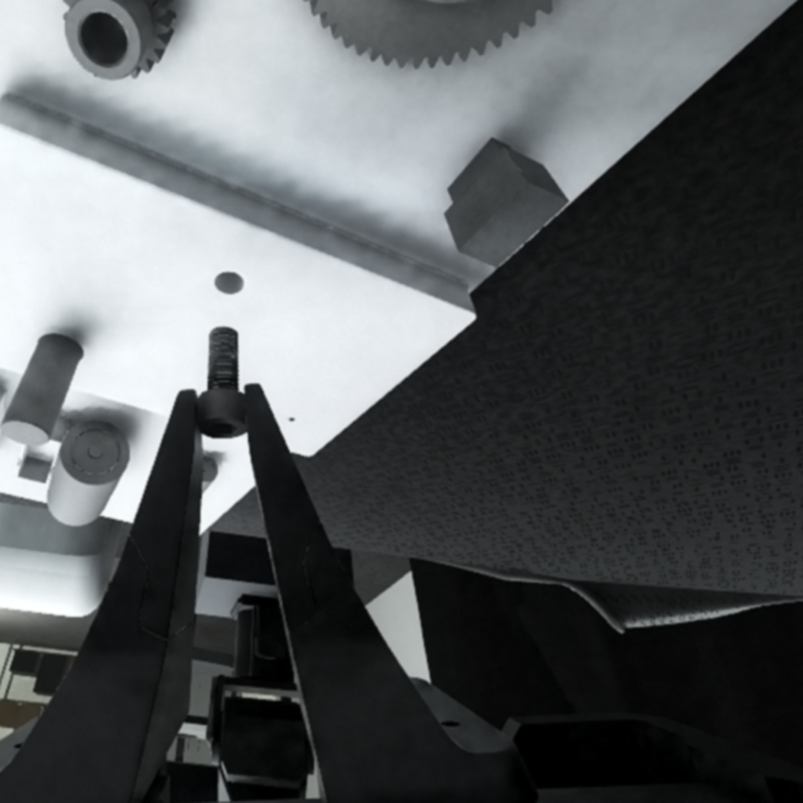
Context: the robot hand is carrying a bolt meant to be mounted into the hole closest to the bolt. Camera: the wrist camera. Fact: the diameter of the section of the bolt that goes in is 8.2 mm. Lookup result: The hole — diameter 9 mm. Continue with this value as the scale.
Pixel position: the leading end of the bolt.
[223, 333]

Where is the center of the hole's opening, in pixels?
[229, 283]

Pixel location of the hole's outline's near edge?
[230, 272]

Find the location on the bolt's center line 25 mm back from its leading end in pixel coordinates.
[222, 416]

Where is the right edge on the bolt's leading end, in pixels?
[238, 334]

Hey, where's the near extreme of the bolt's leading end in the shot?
[224, 325]

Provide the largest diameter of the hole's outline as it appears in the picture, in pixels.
29 px

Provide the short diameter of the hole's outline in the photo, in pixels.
21 px

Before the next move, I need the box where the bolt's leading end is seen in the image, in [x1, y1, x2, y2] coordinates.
[209, 325, 238, 342]

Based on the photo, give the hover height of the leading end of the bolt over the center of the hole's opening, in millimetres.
21.0 mm

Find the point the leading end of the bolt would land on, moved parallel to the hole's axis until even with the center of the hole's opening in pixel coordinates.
[229, 283]

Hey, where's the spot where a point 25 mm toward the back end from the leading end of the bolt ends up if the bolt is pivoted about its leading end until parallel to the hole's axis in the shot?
[214, 410]

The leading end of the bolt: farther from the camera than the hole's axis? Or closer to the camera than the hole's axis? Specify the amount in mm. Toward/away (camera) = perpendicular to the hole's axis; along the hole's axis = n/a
closer, 0.1 mm

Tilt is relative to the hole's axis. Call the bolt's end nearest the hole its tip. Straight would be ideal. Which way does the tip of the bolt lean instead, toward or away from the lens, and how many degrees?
Toward the lens, 7°

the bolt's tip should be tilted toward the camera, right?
no

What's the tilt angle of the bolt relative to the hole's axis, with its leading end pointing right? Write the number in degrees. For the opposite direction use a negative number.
-5

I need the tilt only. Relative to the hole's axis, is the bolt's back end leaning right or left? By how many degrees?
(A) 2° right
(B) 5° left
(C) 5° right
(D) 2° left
C

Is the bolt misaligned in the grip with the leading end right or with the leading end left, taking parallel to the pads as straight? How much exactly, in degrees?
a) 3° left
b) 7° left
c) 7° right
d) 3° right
d
